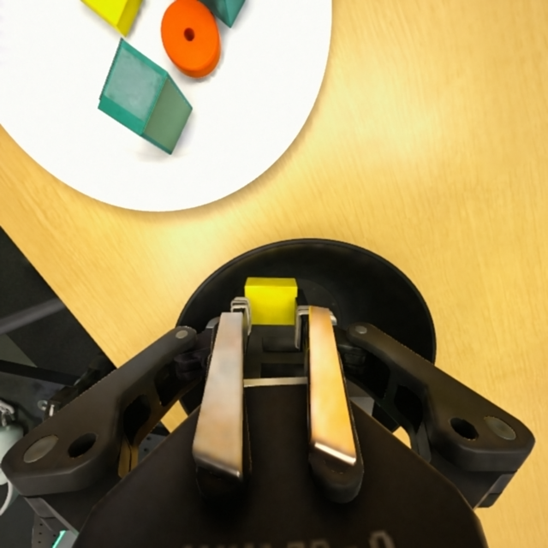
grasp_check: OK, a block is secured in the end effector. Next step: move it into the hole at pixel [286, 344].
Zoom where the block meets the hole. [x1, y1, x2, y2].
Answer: [210, 270, 350, 410]
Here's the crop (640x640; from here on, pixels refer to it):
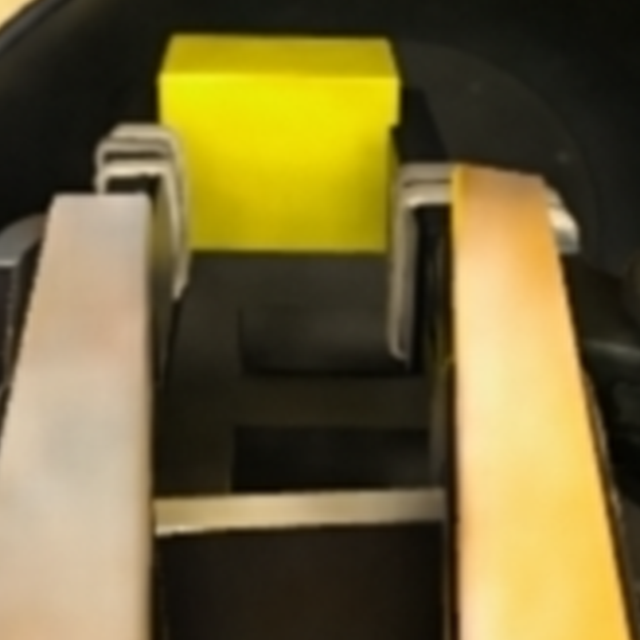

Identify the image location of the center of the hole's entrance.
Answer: (351, 339)

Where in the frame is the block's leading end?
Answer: (279, 223)

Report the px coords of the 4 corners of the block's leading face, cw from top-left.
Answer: (177, 195), (382, 198), (391, 254), (165, 250)

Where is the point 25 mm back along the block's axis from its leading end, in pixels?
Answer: (282, 73)

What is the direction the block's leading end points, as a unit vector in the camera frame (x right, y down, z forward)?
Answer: [-0.02, 0.94, 0.35]

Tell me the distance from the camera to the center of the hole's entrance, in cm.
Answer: 16.8 cm

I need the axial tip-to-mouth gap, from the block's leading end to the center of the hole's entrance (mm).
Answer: 24.4 mm

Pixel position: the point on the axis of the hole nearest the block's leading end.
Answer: (357, 205)

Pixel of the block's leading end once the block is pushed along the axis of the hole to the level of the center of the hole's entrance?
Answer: (276, 362)

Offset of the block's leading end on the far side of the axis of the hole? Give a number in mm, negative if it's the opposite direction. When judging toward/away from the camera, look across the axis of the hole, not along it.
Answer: -7.3

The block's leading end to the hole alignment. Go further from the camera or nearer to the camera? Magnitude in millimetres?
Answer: further, 7.3 mm

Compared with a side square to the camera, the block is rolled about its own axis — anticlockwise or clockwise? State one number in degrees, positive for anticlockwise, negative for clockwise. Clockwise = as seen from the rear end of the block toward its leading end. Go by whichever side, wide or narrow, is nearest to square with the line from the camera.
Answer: 0

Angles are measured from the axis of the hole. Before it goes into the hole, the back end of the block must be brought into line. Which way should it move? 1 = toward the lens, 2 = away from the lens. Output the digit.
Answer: 2

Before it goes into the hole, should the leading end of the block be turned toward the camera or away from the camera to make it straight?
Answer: toward
